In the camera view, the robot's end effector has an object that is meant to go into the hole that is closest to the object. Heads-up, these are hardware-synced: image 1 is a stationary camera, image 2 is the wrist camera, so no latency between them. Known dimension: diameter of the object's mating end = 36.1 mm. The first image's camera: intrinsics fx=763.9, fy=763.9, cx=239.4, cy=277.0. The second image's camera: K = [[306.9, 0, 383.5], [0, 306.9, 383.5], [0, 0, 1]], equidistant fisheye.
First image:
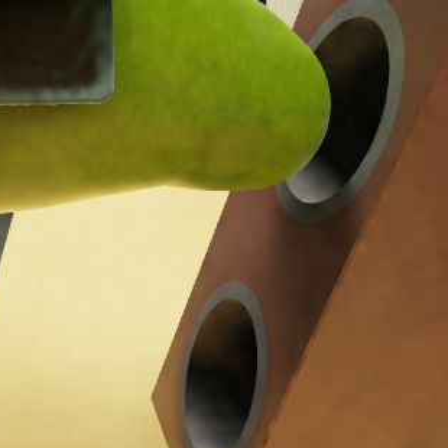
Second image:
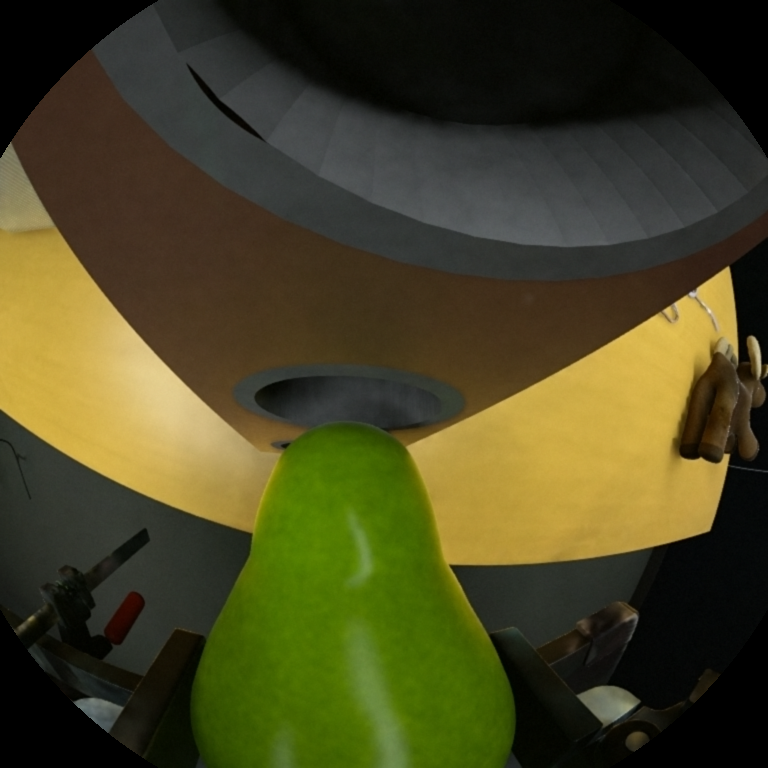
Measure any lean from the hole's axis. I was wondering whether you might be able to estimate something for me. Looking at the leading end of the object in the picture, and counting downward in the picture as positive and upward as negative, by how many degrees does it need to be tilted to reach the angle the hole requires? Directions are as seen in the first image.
-3°

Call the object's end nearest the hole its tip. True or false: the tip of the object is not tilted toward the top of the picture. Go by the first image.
True

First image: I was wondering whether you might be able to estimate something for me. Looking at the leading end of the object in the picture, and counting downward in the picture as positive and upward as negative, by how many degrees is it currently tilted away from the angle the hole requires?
+3°

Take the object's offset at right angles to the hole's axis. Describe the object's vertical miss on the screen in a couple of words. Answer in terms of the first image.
Too far down

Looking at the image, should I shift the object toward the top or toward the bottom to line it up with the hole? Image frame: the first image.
Shift it toward the top of the image.
